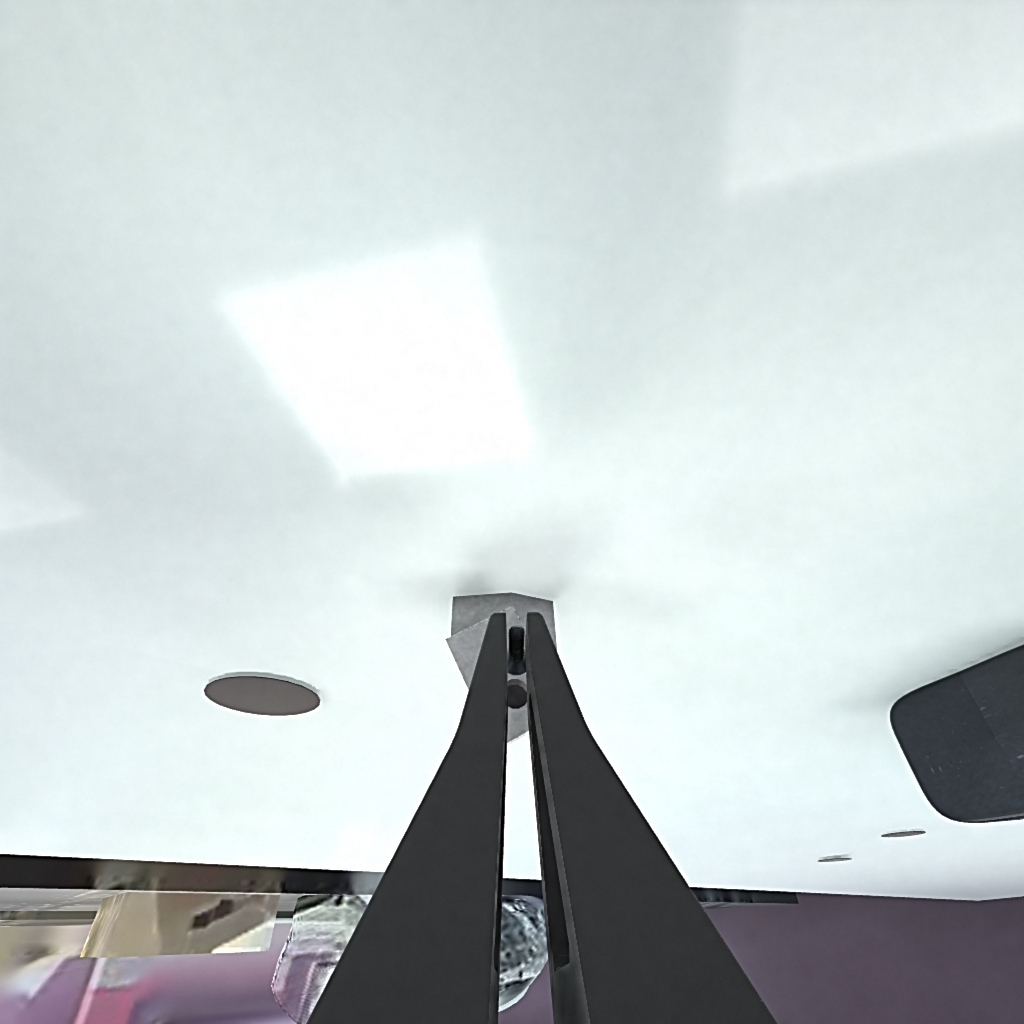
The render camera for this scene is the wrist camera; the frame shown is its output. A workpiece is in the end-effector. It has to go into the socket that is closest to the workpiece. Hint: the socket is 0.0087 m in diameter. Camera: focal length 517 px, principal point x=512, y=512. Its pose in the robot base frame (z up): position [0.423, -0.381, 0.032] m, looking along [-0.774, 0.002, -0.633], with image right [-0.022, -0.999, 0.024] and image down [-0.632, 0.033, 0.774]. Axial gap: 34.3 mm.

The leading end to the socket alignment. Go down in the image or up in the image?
down

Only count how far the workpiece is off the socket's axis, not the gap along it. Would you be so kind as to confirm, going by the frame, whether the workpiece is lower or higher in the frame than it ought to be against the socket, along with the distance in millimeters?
Higher, 3.0 mm

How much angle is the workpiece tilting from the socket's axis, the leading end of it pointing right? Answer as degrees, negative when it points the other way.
0

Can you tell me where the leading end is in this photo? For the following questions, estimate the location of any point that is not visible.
x=515, y=661

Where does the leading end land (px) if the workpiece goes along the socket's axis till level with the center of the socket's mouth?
x=513, y=683

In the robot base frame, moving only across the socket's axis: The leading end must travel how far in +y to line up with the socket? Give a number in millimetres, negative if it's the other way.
-0.3

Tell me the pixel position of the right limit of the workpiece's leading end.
x=530, y=661

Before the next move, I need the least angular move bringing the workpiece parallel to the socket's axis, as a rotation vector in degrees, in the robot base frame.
[0, -11, 0]

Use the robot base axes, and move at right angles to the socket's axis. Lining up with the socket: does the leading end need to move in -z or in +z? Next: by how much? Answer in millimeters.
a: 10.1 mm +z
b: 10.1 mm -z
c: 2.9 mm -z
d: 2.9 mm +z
d

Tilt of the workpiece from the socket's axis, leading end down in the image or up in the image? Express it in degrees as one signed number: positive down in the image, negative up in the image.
11

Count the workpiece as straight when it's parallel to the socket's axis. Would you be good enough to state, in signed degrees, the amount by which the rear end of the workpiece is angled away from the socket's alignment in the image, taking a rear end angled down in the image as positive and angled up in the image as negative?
-11°

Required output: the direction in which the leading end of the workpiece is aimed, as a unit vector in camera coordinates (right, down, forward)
[0.00, 0.61, 0.79]

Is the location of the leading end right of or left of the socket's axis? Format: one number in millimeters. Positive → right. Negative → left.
-0.4

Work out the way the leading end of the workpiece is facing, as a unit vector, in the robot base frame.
[-1.00, 0.03, -0.02]

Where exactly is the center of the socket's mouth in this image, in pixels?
x=515, y=693

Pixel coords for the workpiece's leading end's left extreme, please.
x=501, y=661

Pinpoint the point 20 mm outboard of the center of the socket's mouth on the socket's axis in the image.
x=516, y=683
